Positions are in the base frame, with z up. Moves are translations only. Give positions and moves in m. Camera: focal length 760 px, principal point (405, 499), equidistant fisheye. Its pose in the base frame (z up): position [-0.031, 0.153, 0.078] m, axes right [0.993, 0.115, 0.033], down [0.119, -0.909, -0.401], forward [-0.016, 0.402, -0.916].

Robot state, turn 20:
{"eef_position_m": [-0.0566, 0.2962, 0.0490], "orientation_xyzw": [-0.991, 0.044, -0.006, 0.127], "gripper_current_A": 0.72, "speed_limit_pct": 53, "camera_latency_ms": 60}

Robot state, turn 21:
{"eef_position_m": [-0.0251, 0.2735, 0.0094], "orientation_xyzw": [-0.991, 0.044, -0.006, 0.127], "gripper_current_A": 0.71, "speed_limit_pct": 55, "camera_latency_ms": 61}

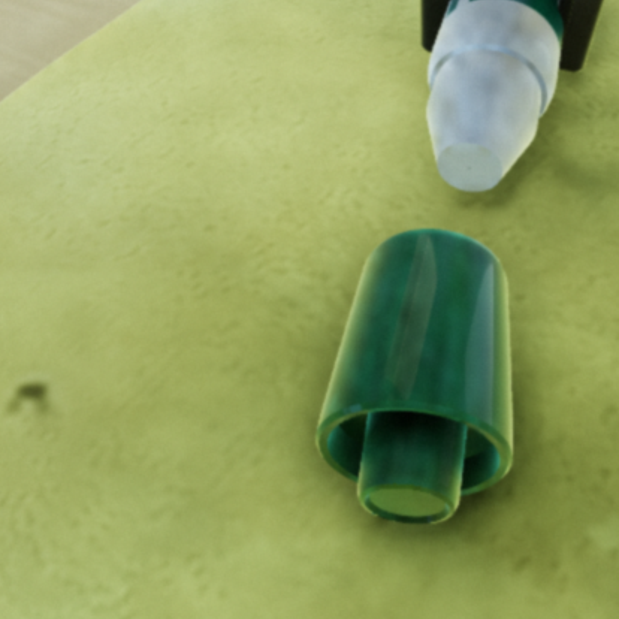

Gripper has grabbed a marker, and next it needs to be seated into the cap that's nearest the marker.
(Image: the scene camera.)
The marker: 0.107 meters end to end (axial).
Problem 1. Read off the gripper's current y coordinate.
0.2735 m
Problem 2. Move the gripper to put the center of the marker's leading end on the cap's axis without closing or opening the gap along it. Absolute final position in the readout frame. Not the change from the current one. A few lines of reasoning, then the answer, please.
Now at [-0.0251, 0.2735, 0.0094]
Move by [-0.0025, 0.0000, -0.0037]
x: -0.0251 - 0.0025 = -0.0276
y: 0.2735 + 0.0000 = 0.2735
z: 0.0094 - 0.0037 = 0.0057
Answer: [-0.0276, 0.2735, 0.0057]
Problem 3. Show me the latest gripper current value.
0.71 A
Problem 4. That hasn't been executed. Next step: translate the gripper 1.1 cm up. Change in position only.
[0.0000, 0.0000, 0.0110]
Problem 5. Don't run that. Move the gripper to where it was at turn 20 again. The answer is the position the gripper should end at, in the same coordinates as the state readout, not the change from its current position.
[-0.0566, 0.2962, 0.0490]
